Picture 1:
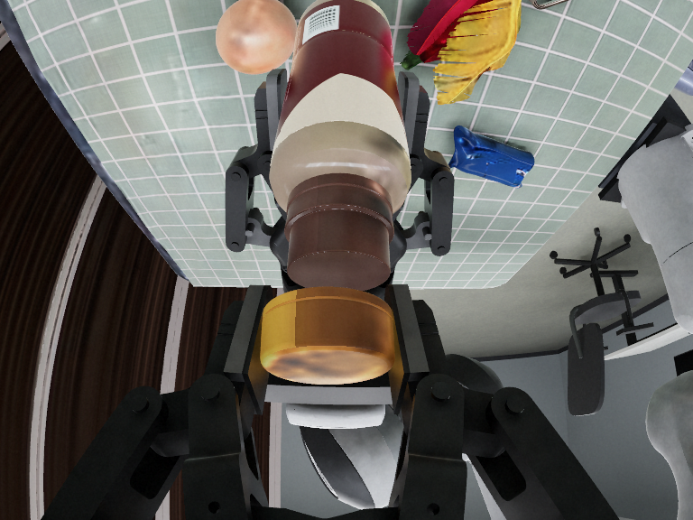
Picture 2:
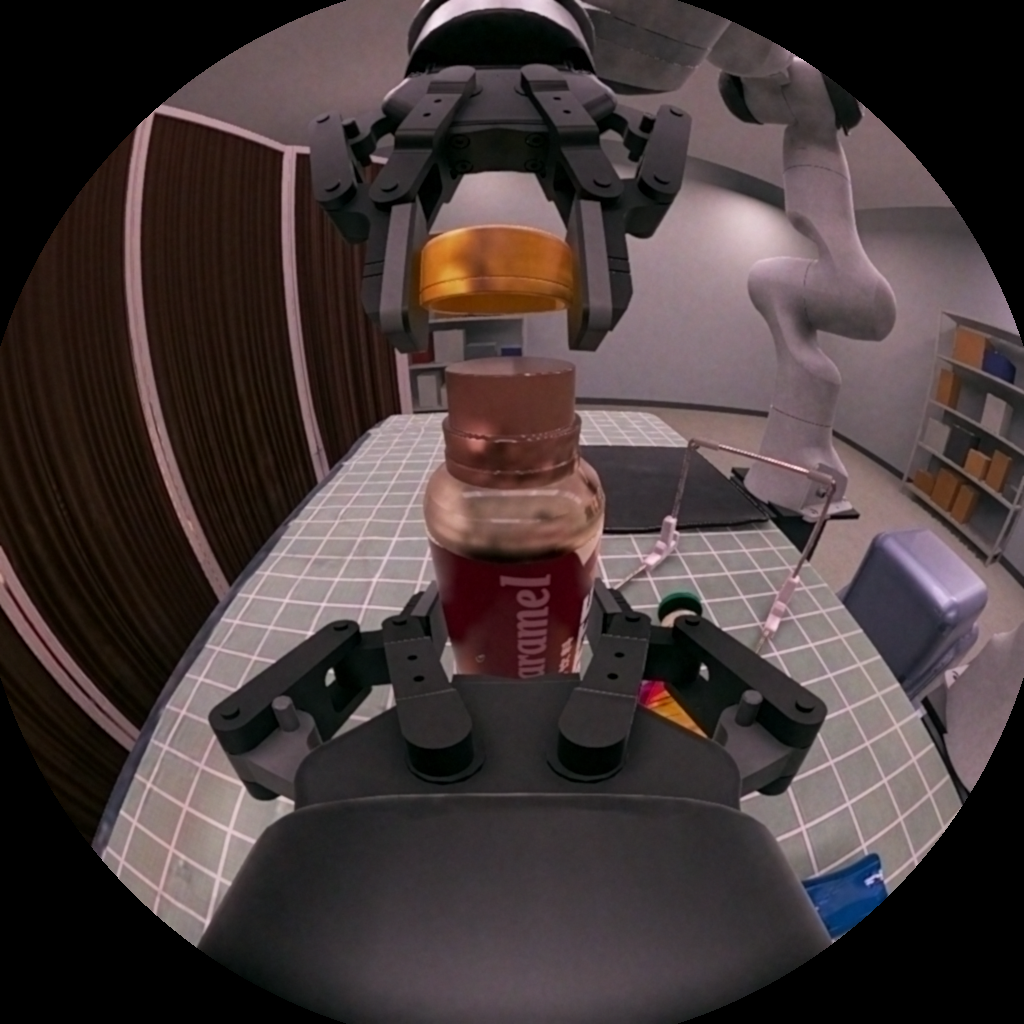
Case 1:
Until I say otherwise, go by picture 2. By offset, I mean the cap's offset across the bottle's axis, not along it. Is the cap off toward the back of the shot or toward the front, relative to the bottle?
Toward the back

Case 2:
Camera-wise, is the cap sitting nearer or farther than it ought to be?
farther

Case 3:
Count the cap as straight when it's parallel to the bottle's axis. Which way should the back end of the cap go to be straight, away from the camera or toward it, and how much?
Toward the camera, 8 degrees.

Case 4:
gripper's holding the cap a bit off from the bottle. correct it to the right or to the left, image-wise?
to the right

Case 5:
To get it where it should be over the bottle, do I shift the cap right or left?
right

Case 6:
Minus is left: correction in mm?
3.2 mm
